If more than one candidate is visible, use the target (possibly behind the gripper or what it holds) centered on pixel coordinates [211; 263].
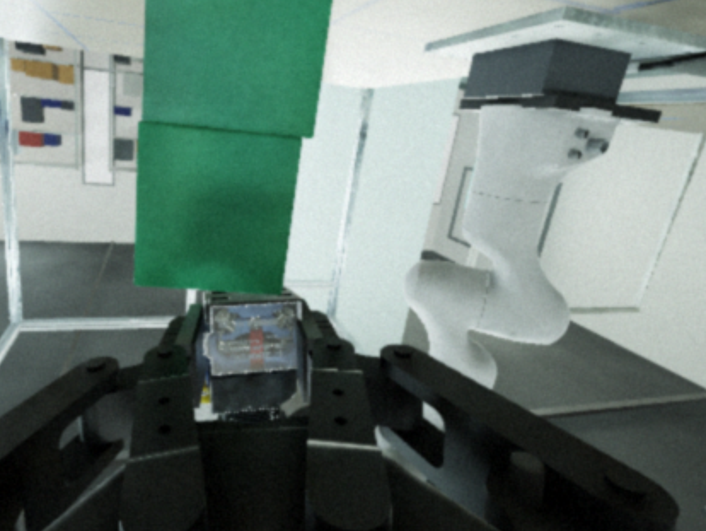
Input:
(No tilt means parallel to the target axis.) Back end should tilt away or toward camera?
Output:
away

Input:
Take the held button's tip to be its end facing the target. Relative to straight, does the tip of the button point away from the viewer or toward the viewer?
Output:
away

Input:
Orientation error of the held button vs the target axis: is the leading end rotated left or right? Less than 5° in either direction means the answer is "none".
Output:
Left

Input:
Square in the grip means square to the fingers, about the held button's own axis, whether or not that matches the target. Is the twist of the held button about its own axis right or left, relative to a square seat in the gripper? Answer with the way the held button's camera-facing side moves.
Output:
Right

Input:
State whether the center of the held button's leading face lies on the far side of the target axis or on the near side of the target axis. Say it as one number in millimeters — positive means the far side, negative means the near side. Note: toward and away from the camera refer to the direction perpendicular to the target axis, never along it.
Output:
-4

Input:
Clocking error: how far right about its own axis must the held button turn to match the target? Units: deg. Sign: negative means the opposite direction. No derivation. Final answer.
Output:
-4

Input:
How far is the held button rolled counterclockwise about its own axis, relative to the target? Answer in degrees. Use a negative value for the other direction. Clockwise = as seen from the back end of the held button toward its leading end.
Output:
-4

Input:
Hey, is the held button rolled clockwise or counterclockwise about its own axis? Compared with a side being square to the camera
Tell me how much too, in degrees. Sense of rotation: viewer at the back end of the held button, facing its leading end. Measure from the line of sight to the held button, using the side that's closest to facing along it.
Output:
Clockwise, 8°
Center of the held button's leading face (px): (250, 293)
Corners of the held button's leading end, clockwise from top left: (203, 289), (287, 285), (305, 298), (204, 304)
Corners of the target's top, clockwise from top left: (159, 239), (266, 247), (282, 296), (132, 286)
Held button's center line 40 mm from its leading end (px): (253, 399)
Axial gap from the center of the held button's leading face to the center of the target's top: 9 mm
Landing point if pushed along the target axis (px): (253, 270)
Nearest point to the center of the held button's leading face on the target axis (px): (209, 285)
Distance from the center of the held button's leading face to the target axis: 16 mm
